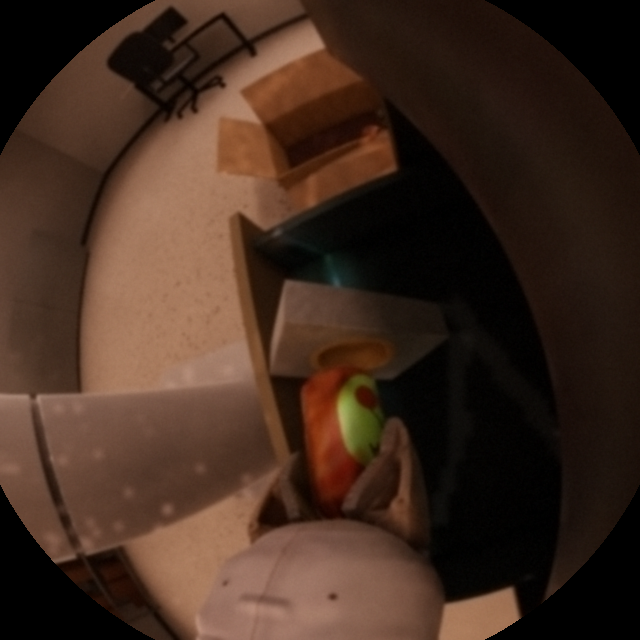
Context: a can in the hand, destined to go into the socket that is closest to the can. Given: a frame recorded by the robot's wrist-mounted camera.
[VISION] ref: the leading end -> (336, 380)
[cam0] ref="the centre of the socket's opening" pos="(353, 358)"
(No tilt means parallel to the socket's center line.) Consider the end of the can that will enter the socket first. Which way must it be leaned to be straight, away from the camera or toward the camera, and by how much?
Toward the camera, 12°
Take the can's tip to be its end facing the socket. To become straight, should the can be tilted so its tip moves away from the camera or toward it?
It should be tilted so its tip moves toward the camera.
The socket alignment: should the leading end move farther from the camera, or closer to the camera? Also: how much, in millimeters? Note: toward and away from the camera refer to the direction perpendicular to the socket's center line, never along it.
Hard to tell from this view: probably between 13.0 mm closer and 3.0 mm closer. A closer look or another angle would help.
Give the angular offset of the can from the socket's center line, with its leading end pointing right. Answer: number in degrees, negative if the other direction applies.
-6
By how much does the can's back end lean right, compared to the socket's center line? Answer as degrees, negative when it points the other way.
6
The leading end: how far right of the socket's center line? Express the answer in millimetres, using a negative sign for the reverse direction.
-17.3
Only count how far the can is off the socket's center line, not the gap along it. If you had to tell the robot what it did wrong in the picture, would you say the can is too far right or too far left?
I'd say it's too far left.
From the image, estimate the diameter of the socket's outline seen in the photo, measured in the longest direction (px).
73
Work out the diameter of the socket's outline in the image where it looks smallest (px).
29
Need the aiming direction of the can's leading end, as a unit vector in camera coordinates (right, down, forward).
[-0.12, -0.69, 0.71]
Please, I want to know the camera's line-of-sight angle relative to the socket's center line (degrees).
67
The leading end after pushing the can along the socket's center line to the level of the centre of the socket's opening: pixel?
(334, 362)
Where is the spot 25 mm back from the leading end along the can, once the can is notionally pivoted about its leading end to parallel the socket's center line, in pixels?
(338, 406)
